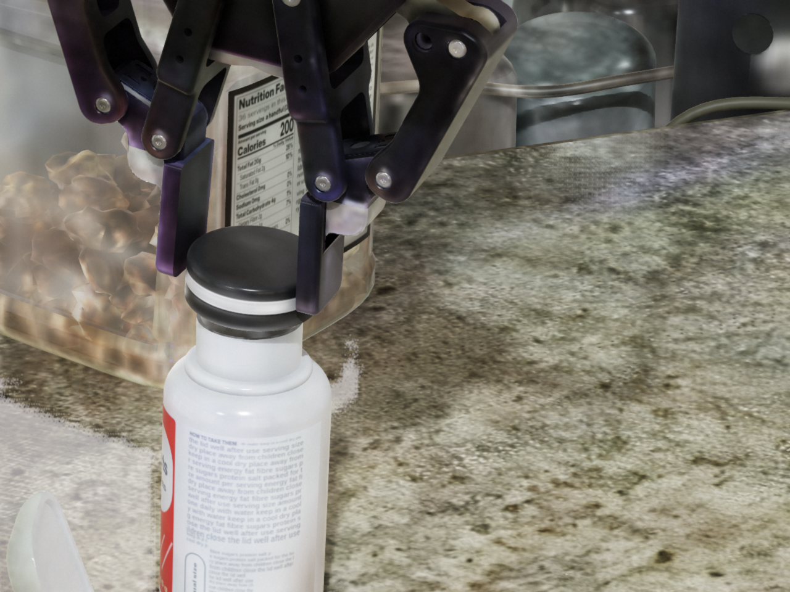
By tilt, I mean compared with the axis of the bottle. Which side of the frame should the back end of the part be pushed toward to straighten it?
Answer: Left
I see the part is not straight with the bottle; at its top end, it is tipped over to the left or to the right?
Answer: It is tipped to the right.
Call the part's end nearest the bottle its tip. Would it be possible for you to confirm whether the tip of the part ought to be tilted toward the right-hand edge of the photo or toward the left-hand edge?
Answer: It ought to be tilted toward the right-hand edge.
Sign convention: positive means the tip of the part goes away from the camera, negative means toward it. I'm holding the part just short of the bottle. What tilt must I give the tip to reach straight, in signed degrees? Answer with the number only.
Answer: -5
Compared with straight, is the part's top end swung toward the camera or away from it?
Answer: The top end is swung toward the camera.
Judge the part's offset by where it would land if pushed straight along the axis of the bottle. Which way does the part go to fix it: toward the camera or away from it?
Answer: Away from the camera, 4 mm.
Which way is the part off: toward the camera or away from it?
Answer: Toward the camera, 4 mm.
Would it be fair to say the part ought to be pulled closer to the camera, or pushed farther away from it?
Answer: pushed
